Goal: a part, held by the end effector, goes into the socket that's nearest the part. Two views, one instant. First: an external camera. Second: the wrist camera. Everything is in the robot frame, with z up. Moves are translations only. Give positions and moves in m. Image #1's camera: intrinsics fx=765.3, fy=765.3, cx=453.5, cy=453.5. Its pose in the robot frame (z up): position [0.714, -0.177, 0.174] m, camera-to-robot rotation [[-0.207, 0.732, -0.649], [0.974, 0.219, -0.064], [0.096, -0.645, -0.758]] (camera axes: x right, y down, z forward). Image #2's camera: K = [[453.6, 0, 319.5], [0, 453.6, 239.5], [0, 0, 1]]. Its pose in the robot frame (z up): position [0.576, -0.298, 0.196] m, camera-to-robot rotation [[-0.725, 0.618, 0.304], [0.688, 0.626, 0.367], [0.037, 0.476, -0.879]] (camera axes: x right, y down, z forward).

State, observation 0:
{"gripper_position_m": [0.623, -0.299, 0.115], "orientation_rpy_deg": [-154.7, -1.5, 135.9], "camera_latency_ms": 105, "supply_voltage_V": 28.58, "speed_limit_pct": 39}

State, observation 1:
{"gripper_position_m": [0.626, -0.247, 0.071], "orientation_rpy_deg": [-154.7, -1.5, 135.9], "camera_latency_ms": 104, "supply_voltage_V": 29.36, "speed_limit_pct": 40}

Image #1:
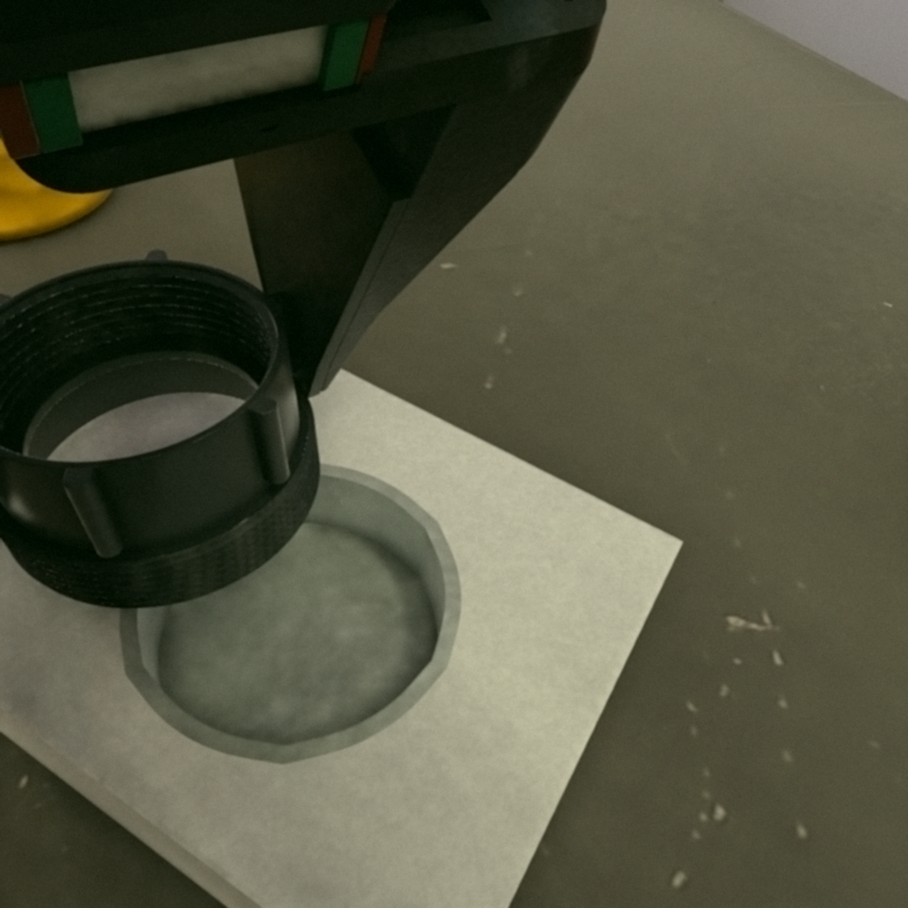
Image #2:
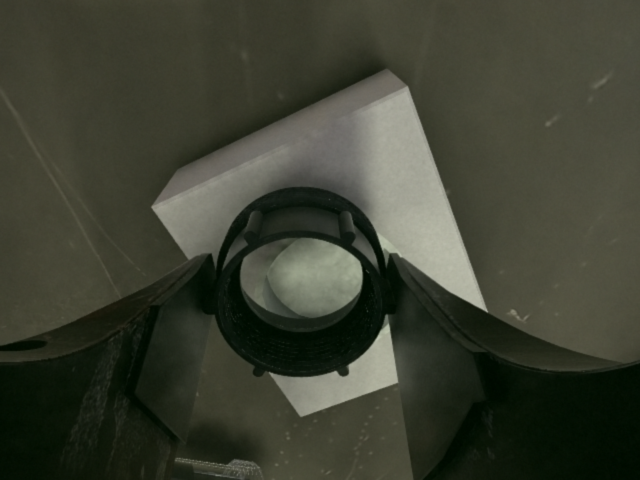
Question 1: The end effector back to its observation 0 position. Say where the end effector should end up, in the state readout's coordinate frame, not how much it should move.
[0.623, -0.299, 0.115]
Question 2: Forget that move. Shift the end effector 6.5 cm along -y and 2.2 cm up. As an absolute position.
[0.626, -0.312, 0.093]
